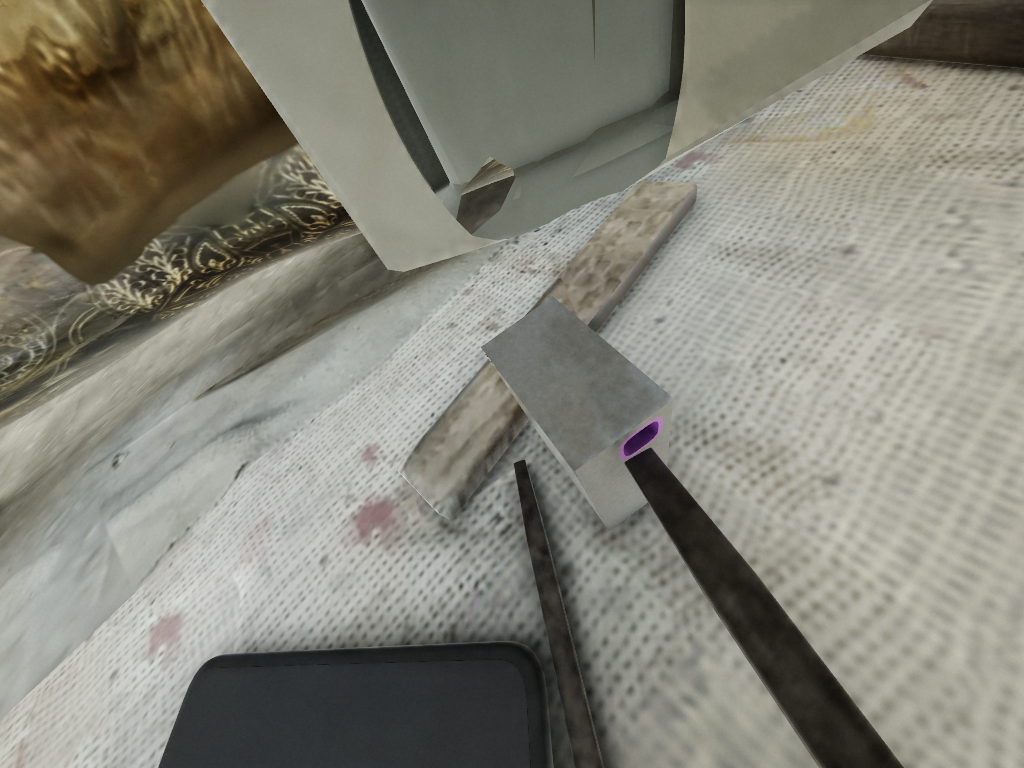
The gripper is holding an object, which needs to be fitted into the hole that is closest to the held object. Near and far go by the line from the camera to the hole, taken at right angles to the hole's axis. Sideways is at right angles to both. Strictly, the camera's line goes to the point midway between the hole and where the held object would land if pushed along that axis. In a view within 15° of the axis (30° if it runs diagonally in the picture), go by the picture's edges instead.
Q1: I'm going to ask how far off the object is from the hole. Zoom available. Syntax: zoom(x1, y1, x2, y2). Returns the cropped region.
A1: zoom(570, 370, 800, 600)
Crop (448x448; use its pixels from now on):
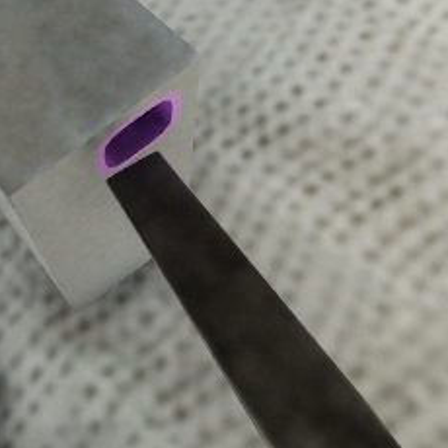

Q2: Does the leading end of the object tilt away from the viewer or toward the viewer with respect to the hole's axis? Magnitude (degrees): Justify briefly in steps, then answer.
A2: If it were straight, the object would be seen about 74° from end-on
It's seen about 79° from end-on
Its rear end leans 79 - 74 = 5° away from the viewer, so its leading end points toward the viewer
Answer: 5° toward

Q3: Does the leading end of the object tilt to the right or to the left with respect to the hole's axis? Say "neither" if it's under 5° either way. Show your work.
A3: Leading end at [131, 166]
20 mm back along its center line: [259, 346]
If it were straight, that would be at [285, 330]
The difference has a component of 30.0 px to the left
At about 10.74 px/mm, that's 30.0 / 10.74 = 2.8 mm
Its rear end leans asin(2.8 / 20) = 8° that way, so its leading end points to the right
Answer: Right

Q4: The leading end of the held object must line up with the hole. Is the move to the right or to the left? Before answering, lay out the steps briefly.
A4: Leading end at [131, 166], hole at [138, 135]
Gap along the axis ≈ 2.7 mm
Pushed straight in, it lands at [115, 148]
Its miss has a component of 26.4 px to the left
Scale that way ≈ 8.81 px/mm
Offset = 26.4 / 8.81 = 3.0 mm
Answer: Right
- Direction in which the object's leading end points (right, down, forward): [-0.42, -0.75, 0.52]
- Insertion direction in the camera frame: [-0.48, -0.63, 0.62]
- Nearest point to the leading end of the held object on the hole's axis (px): [155, 152]
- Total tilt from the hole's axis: 10°
